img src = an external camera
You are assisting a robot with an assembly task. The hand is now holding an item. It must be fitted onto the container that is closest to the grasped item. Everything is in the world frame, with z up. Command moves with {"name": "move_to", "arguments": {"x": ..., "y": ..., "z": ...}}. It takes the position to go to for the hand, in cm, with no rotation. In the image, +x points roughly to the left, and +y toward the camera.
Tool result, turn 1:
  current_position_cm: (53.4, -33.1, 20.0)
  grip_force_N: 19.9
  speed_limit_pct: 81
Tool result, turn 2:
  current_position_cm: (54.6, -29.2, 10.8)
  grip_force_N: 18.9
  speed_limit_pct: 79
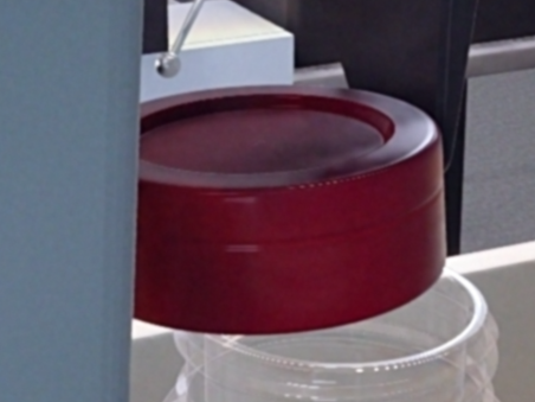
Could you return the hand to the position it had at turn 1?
{"name": "move_to", "arguments": {"x": 53.4, "y": -33.1, "z": 20.0}}
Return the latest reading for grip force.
18.9 N
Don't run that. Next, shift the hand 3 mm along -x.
{"name": "move_to", "arguments": {"x": 54.3, "y": -29.2, "z": 10.8}}
